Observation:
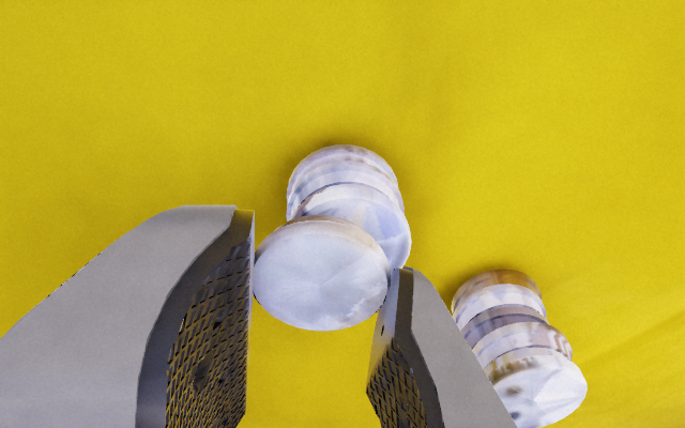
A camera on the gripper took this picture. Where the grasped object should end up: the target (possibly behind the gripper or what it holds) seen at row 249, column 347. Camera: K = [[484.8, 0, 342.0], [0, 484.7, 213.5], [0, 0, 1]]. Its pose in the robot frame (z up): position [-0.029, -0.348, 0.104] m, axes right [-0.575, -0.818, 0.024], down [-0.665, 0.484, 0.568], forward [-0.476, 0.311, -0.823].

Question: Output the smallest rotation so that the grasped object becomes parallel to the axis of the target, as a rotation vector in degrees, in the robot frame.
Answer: [3, 0, 0]

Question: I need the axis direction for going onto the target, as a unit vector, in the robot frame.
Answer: [0.00, 0.00, -1.00]

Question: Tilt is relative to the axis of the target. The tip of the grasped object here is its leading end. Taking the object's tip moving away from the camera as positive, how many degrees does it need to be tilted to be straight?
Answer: 2°

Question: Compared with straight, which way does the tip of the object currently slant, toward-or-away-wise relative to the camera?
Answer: Toward the camera

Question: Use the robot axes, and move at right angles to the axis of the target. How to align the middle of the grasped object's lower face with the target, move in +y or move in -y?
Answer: -y

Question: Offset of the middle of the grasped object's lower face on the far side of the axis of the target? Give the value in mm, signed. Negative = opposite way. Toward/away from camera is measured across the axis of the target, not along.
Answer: -0.9

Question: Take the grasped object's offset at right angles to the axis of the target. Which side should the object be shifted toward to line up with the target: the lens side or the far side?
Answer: the far side

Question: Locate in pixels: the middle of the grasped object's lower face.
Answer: (321, 262)

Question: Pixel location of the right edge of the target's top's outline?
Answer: (412, 248)

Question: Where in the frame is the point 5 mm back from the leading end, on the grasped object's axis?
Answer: (319, 280)

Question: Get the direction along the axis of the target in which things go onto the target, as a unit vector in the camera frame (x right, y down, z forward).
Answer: [-0.02, -0.57, 0.82]

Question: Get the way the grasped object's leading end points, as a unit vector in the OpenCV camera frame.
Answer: [0.02, -0.60, 0.80]

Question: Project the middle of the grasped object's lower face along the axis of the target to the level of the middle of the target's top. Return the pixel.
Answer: (321, 246)

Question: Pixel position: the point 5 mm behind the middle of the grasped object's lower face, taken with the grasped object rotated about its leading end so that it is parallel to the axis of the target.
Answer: (321, 279)

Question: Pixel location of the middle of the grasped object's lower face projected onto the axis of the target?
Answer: (348, 265)
